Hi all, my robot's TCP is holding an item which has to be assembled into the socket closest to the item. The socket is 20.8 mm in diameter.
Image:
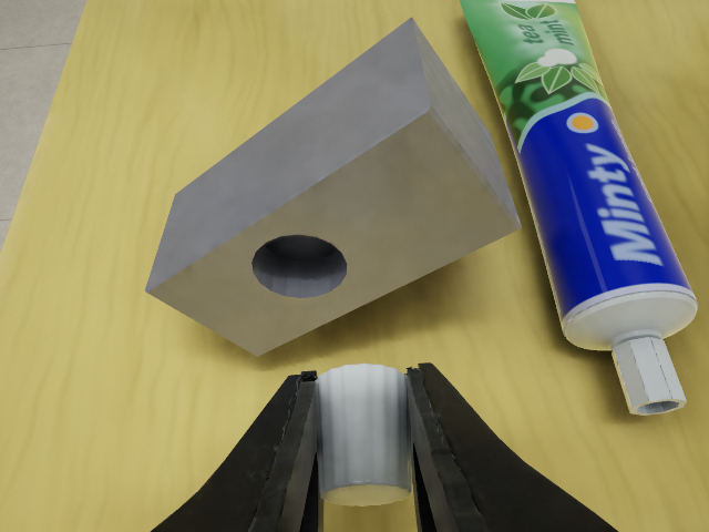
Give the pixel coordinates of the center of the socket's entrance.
x=299, y=268
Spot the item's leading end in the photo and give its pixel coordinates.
x=360, y=383
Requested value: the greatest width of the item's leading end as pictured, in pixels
96 px
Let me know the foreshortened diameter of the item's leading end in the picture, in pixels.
40 px
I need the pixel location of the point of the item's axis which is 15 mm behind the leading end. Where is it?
x=364, y=468
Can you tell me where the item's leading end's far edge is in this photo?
x=358, y=402
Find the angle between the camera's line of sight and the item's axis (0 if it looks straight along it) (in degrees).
66°
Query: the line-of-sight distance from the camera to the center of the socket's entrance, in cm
11.6 cm
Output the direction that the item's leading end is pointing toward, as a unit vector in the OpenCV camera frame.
[-0.03, -0.80, 0.60]
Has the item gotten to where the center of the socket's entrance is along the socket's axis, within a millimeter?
no
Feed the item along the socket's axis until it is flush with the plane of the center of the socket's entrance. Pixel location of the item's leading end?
x=356, y=264
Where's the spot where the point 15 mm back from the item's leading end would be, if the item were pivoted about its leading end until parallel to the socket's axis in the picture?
x=363, y=465
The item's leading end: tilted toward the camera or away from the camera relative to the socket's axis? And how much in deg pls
toward, 5°
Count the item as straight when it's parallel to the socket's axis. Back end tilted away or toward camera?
away
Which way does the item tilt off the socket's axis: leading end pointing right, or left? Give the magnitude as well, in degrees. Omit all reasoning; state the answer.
left, 1°
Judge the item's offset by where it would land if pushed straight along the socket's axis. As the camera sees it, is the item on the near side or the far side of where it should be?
the near side
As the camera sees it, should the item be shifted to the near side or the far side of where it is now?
the far side
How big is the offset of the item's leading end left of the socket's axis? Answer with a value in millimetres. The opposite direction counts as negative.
-12
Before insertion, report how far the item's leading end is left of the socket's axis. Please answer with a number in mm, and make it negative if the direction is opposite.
-12
